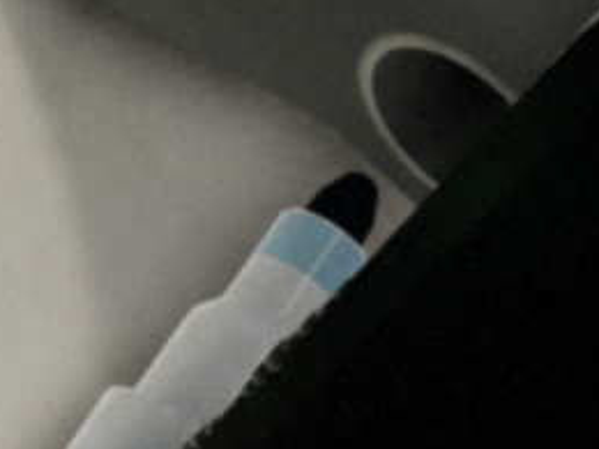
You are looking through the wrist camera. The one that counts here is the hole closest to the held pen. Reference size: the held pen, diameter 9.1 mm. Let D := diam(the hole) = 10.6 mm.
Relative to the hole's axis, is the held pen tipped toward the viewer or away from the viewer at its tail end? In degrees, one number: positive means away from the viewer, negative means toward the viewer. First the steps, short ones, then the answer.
If it were straight, the held pen would be seen about 64° from end-on
It's seen about 69° from end-on
Its tail end leans 69 - 64 = 5° away from the viewer, so its leading end points toward the viewer
Final answer: 5
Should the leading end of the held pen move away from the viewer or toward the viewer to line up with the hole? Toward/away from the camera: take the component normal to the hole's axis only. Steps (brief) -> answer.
Leading end at (366, 178), hole at (457, 133)
Gap along the axis ≈ 3.6 mm
Pushed straight in, it lands at (410, 132)
Its miss has a component of 31.6 px away from the viewer
Scale that way ≈ 9.89 px/mm
Offset = 31.6 / 9.89 = 3.2 mm
Final answer: toward
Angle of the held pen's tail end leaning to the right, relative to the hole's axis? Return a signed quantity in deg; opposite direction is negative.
9
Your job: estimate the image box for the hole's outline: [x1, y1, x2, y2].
[371, 47, 548, 214]
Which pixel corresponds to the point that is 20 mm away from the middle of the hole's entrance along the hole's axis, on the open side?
(186, 416)
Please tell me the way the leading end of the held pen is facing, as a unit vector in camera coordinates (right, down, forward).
[0.56, -0.80, 0.21]
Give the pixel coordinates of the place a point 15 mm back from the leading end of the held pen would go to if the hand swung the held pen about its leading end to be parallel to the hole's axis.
(166, 384)
